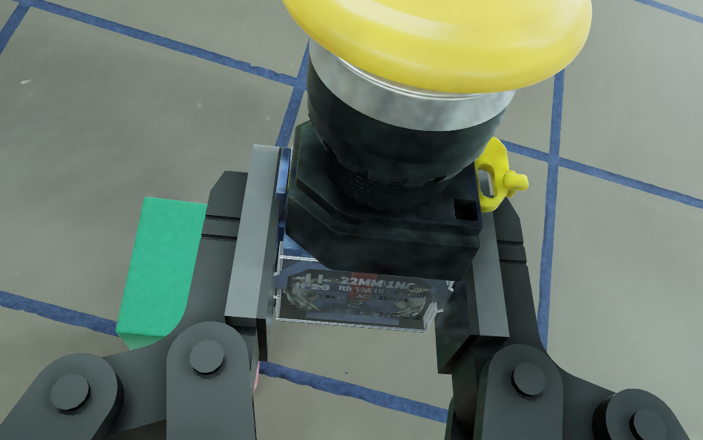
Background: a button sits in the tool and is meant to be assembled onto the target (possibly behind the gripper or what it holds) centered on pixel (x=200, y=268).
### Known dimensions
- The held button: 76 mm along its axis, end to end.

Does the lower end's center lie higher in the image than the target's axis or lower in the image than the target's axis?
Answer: Lower
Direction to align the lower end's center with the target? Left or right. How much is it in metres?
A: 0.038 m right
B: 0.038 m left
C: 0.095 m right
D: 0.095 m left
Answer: B
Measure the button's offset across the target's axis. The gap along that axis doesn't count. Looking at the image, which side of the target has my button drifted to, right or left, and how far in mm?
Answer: Right, 38 mm
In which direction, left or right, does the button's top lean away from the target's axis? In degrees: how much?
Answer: Left, 4°
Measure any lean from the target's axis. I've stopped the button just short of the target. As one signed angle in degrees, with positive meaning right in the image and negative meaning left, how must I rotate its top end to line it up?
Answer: 4°
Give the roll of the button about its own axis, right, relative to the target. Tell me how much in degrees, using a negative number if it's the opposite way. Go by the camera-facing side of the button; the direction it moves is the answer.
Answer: -1
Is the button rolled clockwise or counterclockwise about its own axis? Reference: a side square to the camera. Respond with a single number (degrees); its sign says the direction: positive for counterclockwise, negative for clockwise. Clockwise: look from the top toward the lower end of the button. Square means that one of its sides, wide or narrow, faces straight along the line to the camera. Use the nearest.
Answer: 11
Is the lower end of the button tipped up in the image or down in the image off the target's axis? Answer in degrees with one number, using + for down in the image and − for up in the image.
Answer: 13
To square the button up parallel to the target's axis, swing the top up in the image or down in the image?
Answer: Down
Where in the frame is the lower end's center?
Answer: (352, 273)
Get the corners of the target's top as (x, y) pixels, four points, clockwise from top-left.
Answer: (143, 194), (276, 211), (262, 346), (113, 333)
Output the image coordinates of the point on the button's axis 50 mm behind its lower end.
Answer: (396, 105)
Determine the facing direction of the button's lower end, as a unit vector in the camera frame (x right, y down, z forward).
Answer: [-0.12, 0.59, 0.80]
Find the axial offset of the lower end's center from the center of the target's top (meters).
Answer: 0.074 m
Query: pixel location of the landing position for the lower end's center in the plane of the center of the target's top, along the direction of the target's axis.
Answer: (308, 337)
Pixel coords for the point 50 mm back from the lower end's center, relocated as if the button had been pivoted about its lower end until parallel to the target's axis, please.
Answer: (423, 169)
